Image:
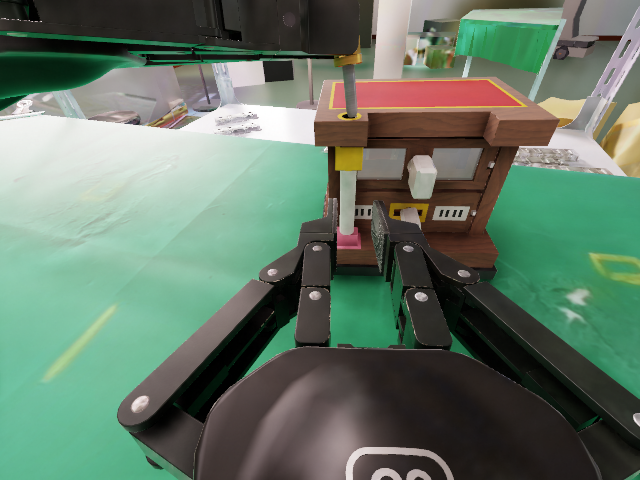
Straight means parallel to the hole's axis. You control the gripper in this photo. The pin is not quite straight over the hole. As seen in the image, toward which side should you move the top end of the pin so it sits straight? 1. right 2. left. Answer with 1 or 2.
1
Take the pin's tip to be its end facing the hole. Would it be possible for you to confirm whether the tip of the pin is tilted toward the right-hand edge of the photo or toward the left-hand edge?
It is tilted toward the right-hand edge.
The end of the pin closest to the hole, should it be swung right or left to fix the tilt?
It should be swung left.
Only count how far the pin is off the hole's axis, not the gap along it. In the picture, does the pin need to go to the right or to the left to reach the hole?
It needs to go to the left.
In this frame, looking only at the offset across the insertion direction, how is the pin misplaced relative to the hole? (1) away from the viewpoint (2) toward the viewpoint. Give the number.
2
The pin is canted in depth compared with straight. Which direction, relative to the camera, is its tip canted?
Toward the camera
